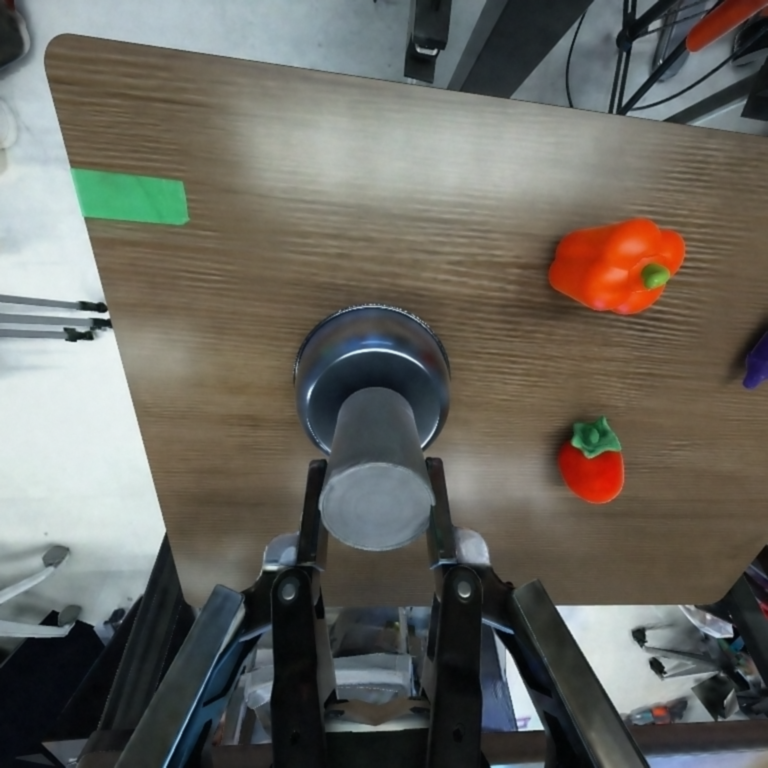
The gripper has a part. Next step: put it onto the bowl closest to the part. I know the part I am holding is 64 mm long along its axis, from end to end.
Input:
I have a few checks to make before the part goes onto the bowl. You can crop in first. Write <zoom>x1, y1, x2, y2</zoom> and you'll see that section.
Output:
<zoom>190, 260, 510, 580</zoom>
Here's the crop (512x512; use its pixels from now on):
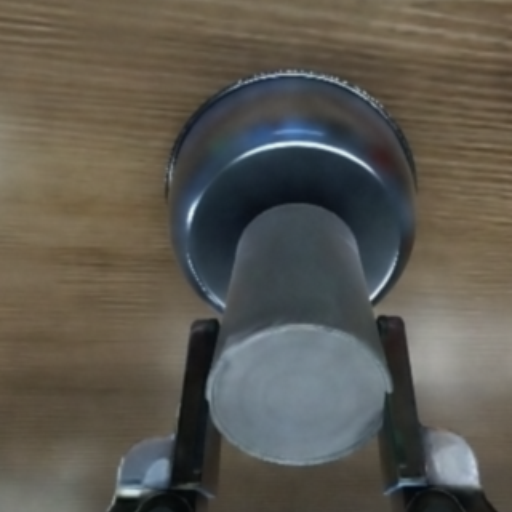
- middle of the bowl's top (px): (295, 246)
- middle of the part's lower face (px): (297, 258)
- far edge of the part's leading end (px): (300, 308)
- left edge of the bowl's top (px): (184, 253)
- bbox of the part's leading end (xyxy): [236, 202, 358, 308]
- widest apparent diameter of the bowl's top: 221 px
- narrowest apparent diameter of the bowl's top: 194 px
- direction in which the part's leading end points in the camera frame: [-0.03, -0.39, 0.92]
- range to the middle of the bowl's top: 18.3 cm
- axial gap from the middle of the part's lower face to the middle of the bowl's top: 15.2 mm
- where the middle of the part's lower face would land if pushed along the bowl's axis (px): (296, 238)
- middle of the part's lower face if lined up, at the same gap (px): (296, 266)
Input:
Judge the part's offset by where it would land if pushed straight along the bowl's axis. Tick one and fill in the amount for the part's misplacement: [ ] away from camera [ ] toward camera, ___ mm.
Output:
Toward camera, 3.5 mm
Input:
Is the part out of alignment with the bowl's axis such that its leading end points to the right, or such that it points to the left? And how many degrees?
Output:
right, 1°
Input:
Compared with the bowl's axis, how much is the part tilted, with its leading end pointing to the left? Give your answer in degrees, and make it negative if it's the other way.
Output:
-1
